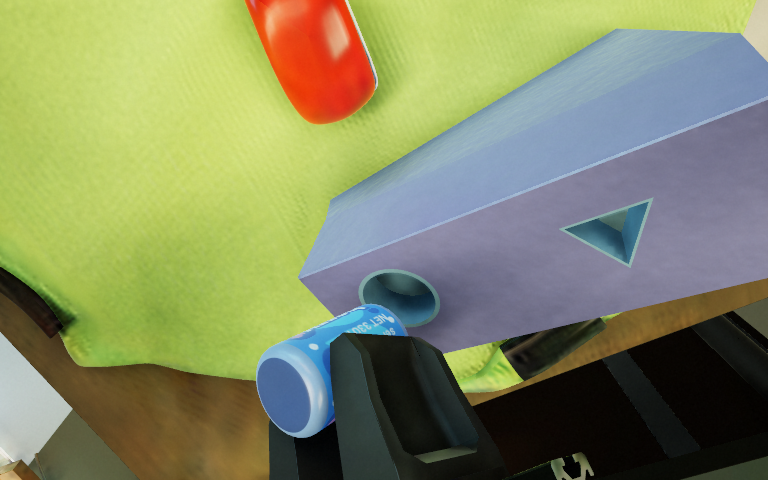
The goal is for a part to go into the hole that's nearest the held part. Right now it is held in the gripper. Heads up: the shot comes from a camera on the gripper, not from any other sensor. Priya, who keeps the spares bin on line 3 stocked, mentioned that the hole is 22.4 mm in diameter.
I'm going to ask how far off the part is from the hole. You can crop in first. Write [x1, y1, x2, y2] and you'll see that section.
[210, 180, 510, 480]
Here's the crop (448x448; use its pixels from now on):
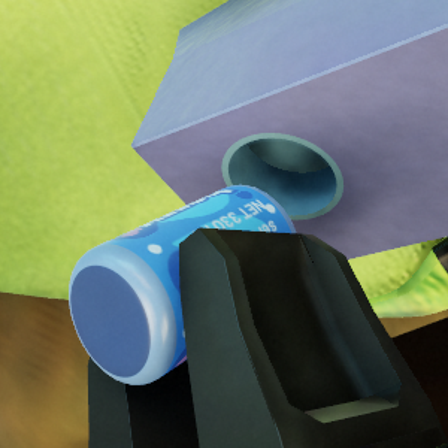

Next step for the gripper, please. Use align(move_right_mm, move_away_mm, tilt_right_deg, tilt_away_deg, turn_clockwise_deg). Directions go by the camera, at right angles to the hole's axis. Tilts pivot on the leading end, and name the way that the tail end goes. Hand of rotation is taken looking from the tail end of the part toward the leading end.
align(1.5, 0.7, 29, 20, 0)
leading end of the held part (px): (258, 237)
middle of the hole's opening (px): (281, 178)
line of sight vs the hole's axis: 48°
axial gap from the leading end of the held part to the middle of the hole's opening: 16 mm
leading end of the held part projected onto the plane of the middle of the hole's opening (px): (275, 174)
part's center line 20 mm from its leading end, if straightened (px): (233, 331)
